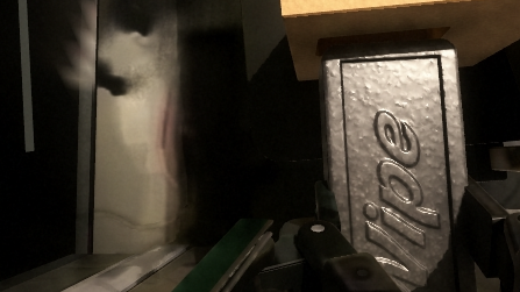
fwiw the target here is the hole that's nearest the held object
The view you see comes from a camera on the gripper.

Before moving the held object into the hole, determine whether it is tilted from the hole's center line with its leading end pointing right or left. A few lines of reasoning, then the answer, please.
Leading end at (381, 47)
50 mm back along its center line: (390, 172)
If it were straight, that would be at (393, 171)
The difference has a component of 3.4 px left
At about 2.6 px/mm, that's 3.4 / 2.6 = 1.3 mm
Its tail end leans asin(1.3 / 50) = 1° that way, so its leading end points right
Answer: right
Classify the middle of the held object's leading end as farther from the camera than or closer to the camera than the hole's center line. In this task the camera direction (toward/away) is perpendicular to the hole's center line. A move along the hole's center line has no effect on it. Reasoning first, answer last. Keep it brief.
Leading end at (381, 47), hole at (378, 42)
Gap along the axis ≈ 3.3 mm
Pushed straight in, it lands at (380, 40)
Its miss has a component of 2.5 px closer to the camera
Scale that way ≈ 0.62 px/mm
Offset = 2.5 / 0.62 = 4.0 mm
Answer: closer
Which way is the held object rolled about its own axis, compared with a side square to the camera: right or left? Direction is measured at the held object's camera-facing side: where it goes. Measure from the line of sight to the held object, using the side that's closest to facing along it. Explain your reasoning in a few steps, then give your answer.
Across its leading end, its midline runs from (324, 51) to (438, 44)
Square to the camera, that would run from (325, 53) to (440, 41)
So it's rolled about 10° right
Answer: right
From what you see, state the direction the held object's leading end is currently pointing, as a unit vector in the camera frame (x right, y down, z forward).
[-0.05, -0.99, 0.10]
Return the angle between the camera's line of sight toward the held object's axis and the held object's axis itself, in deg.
75
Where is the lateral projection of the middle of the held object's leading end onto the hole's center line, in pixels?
(379, 50)
